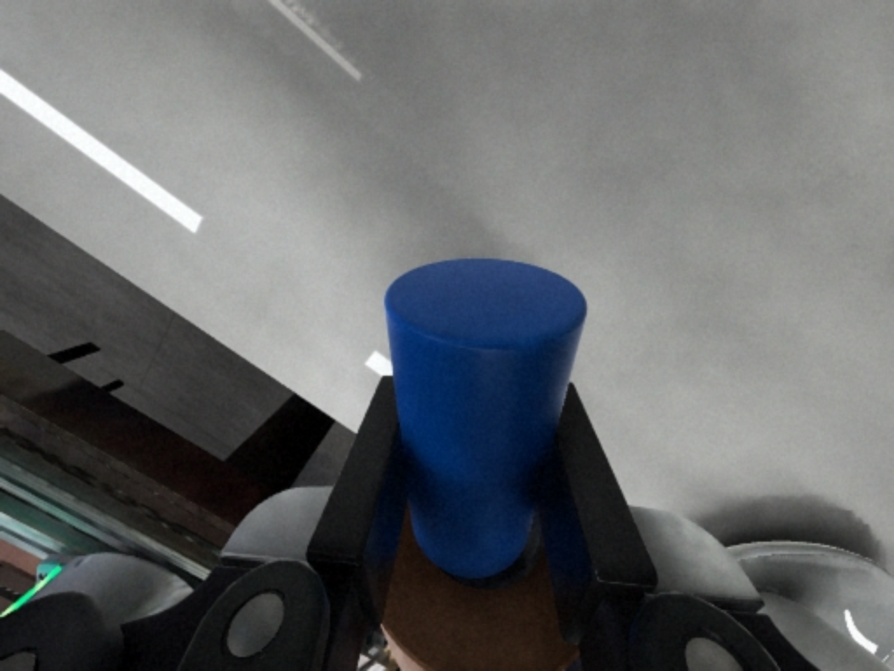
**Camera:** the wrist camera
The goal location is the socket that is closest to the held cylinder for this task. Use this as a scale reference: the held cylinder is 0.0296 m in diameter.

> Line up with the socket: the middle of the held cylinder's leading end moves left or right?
right
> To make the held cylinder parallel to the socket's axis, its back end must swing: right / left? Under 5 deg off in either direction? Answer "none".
none
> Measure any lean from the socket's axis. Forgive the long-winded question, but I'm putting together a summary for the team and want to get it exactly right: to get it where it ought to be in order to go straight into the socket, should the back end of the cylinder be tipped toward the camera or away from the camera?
Toward
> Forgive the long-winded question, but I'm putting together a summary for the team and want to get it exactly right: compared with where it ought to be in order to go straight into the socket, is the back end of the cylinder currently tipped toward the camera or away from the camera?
Away
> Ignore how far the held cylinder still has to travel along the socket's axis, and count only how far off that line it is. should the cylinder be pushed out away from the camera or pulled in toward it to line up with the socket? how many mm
pushed out away from the camera, 2 mm
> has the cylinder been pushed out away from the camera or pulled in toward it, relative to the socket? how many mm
pulled in toward the camera, 2 mm
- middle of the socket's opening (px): (481, 511)
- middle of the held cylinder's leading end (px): (469, 510)
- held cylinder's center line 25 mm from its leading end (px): (473, 444)
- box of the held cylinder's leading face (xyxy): [411, 459, 529, 579]
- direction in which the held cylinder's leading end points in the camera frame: [0.01, 0.84, 0.53]
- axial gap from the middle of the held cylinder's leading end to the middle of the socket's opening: 3 mm
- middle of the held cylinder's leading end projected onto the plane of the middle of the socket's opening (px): (469, 516)
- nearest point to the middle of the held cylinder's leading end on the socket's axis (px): (482, 505)
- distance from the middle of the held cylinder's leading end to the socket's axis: 3 mm
